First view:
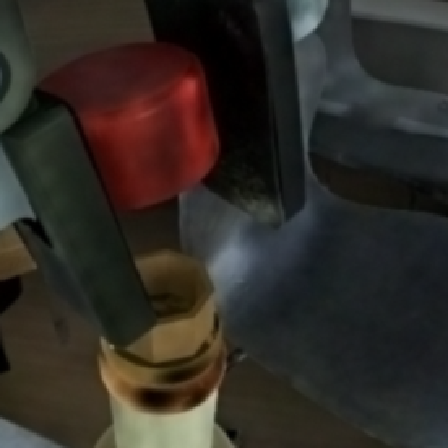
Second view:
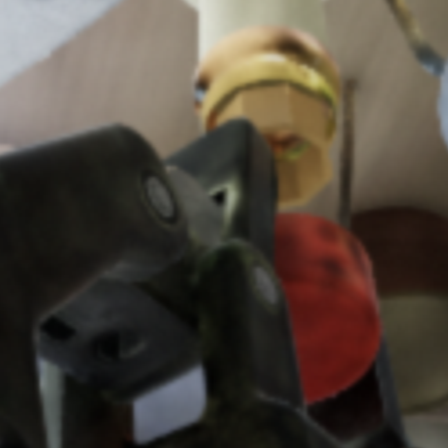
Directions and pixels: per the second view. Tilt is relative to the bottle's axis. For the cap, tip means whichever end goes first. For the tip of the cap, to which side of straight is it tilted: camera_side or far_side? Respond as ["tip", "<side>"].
["tip", "far_side"]

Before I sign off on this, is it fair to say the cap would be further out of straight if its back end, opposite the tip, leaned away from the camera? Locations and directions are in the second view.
No

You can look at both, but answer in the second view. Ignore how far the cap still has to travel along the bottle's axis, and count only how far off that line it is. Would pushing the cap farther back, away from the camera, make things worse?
No

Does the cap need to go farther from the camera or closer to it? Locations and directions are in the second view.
Farther from the camera, by 2.2 mm.
